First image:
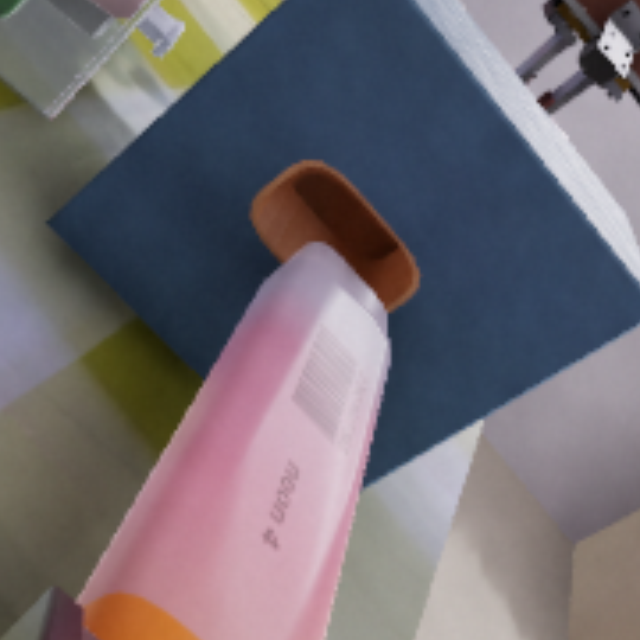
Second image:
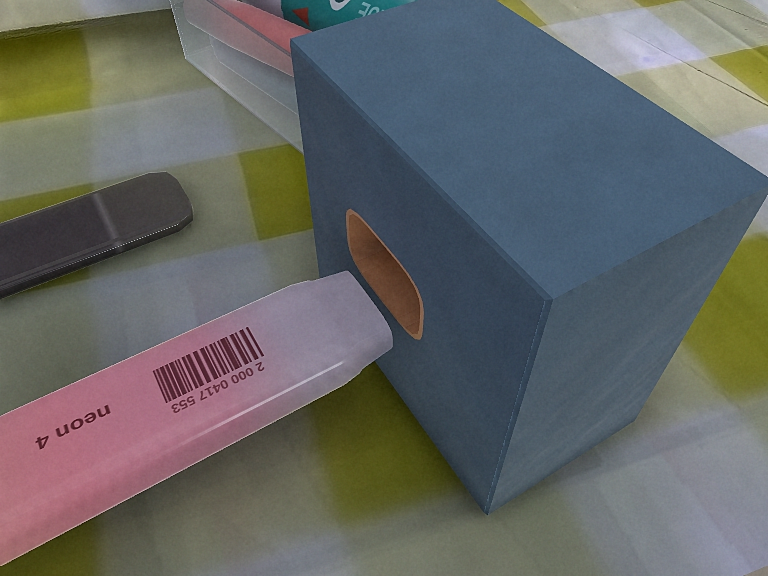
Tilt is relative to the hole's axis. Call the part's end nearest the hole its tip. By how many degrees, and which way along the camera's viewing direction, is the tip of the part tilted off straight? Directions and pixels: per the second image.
2° toward the camera

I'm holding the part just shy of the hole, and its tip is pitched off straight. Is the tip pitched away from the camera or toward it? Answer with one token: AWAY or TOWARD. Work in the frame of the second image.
TOWARD

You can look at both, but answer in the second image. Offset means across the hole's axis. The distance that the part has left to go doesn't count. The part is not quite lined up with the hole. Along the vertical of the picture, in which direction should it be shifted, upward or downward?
Upward

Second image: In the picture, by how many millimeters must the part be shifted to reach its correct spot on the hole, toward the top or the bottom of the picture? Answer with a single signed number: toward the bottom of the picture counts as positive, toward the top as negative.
-6 mm

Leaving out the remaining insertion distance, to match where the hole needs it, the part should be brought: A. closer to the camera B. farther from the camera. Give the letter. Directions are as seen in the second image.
B
